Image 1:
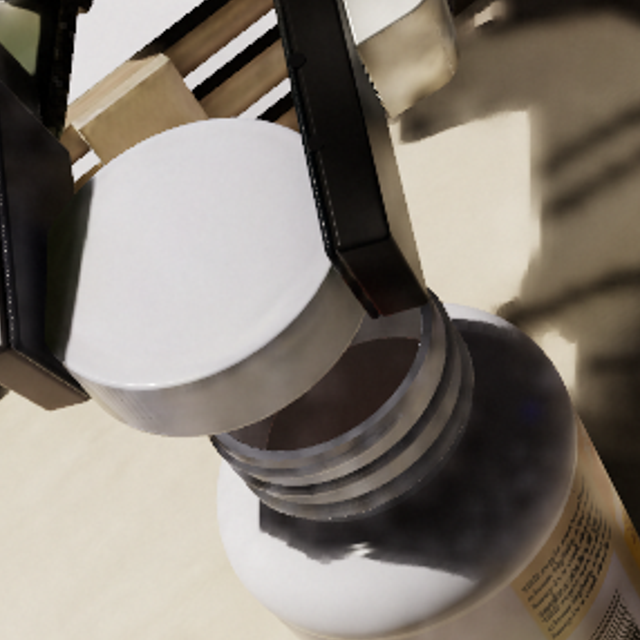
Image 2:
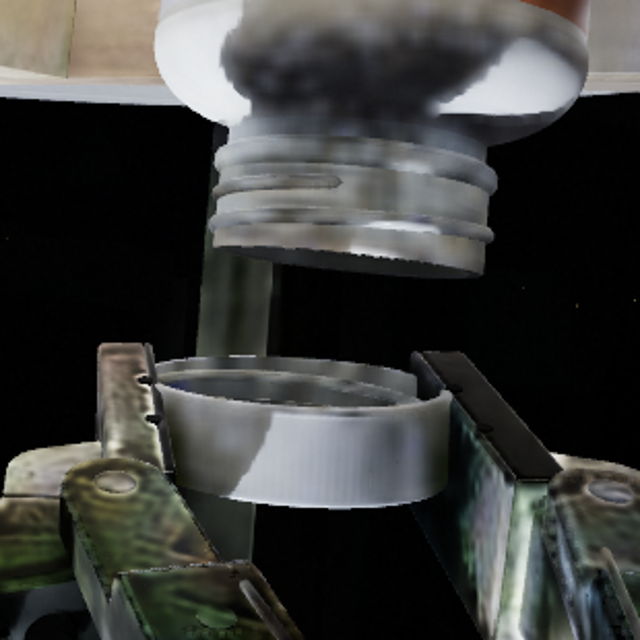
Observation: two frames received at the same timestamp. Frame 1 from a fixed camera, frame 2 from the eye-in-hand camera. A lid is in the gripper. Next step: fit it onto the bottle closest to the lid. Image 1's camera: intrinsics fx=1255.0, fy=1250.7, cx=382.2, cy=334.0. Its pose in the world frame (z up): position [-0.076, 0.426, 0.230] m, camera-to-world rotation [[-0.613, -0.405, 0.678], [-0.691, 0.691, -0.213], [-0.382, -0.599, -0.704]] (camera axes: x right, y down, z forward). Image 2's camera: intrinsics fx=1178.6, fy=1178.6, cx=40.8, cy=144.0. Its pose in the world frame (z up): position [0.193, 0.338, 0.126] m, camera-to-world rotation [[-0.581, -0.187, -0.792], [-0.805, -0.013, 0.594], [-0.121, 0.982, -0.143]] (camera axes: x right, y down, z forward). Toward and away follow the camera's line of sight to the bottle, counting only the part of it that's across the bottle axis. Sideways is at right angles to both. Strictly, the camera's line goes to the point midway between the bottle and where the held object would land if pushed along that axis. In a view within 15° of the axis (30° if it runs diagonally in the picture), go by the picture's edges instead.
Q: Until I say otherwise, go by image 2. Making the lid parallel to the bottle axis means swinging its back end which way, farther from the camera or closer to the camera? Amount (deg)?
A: closer, 8°
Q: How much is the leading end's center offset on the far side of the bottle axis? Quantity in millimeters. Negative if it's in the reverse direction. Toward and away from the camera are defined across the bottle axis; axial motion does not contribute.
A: 0.0
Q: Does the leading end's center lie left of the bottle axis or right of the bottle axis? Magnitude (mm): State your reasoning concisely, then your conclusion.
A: Leading end at (291, 379), bottle at (344, 262)
Gap along the axis ≈ 16.0 mm
Pushed straight on, it lands at (302, 258)
Its miss has a component of 42.0 px left
Scale that way ≈ 7.73 px/mm
Offset = 42.0 / 7.73 = 5.4 mm
Answer: left, 5.4 mm
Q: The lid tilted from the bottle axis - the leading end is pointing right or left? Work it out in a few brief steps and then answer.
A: Leading end at (291, 379)
10 mm back along its center line: (290, 455)
If it were straight, that would be at (284, 456)
The difference has a component of 5.2 px right
At about 7.84 px/mm, that's 5.2 / 7.84 = 0.7 mm
Its back end leans asin(0.7 / 10) = 4° that way, so its leading end points left
Answer: left
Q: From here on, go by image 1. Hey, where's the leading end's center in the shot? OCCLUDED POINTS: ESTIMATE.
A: (220, 297)
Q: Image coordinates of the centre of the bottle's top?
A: (312, 351)
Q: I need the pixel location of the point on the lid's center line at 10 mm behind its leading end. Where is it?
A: (188, 250)
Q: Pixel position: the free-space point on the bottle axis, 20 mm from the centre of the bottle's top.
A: (244, 255)
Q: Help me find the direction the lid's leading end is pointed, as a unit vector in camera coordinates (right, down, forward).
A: [0.28, 0.54, 0.80]
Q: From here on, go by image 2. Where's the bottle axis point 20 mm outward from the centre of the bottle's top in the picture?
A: (331, 415)
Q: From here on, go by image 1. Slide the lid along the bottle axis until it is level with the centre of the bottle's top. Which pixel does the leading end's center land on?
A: (277, 371)
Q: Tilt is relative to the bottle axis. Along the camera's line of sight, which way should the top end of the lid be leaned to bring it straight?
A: Away from the camera
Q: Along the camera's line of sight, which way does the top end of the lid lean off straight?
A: Toward the camera
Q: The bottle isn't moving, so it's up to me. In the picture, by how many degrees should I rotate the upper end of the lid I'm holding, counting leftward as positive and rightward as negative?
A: 2°
